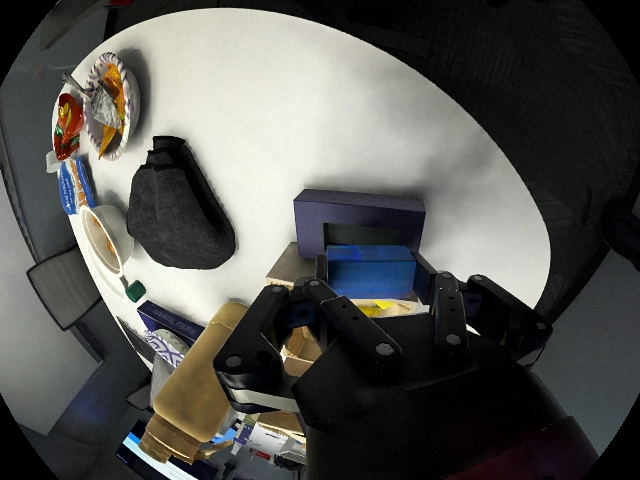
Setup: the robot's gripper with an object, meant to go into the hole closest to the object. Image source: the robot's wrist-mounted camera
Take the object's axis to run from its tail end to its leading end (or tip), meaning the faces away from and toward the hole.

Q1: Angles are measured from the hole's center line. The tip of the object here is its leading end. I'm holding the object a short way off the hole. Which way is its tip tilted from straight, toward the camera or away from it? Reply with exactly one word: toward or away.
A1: away

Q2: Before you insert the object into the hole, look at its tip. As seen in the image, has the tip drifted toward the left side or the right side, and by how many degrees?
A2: The left side, 11 degrees

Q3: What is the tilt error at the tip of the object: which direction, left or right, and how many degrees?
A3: Left, 11°

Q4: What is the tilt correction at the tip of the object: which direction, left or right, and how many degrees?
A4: Right, 11°

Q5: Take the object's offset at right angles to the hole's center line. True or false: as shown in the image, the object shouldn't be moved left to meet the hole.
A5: False

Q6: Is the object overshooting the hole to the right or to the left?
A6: right
